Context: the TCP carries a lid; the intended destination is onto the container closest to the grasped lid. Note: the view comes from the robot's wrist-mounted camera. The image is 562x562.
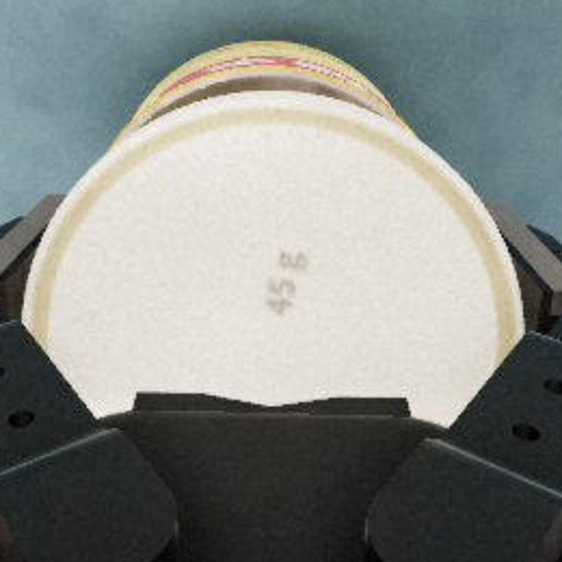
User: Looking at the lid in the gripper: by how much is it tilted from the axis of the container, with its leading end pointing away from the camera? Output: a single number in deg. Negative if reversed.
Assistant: +7
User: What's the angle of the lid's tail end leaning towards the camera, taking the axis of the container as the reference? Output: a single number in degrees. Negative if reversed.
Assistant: +7
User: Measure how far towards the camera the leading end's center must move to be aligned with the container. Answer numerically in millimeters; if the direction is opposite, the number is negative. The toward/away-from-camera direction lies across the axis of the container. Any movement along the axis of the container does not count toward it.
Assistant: +0.9
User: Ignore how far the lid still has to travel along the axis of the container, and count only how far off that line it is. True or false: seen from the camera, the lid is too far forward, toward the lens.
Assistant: False
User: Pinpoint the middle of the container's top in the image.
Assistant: [266, 249]
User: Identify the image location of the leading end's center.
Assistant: [270, 324]
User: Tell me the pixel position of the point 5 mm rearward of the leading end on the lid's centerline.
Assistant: [270, 337]
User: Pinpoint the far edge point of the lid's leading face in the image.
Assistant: [275, 536]
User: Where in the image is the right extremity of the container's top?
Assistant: [453, 245]
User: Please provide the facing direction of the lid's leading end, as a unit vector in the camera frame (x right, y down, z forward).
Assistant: [0.03, -0.17, 0.98]
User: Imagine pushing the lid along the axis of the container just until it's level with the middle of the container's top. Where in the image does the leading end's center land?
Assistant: [268, 253]
